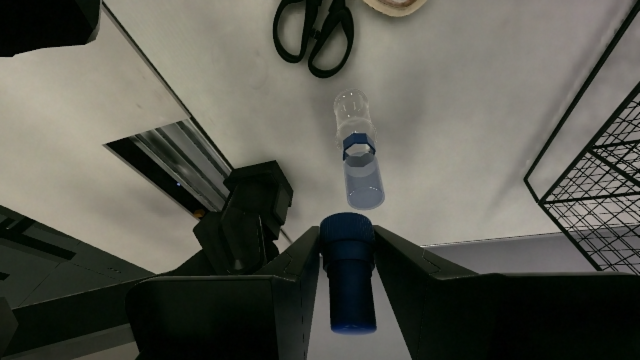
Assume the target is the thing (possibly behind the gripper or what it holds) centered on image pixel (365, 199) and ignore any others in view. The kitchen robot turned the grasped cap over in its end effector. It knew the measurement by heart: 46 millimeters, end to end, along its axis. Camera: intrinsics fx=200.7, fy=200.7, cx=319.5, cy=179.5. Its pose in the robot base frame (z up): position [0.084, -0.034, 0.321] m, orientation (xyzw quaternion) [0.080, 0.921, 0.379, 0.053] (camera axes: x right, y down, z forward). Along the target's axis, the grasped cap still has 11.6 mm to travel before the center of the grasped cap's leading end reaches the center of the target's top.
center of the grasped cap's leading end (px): (345, 226)
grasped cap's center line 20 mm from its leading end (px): (348, 264)
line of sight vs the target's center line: 51.2°
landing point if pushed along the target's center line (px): (344, 209)
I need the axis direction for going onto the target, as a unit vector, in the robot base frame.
[0.00, 0.00, -1.00]
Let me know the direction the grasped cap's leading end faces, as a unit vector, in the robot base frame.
[0.02, -0.02, -1.00]
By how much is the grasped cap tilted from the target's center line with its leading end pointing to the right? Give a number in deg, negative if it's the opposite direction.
-0.9
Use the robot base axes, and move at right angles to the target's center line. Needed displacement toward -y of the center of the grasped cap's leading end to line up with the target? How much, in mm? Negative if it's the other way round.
6.9
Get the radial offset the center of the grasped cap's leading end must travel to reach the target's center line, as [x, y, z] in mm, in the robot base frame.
[-12.3, -6.9, 0.0]
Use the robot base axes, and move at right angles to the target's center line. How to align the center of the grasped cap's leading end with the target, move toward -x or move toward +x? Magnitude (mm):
12.3 mm -x
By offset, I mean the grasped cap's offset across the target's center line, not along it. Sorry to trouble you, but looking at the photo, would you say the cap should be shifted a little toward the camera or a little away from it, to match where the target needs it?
toward
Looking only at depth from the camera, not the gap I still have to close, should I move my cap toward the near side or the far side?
Toward the near side.
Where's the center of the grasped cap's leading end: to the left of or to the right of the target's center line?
left
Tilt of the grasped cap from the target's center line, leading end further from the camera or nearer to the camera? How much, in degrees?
1.0° nearer
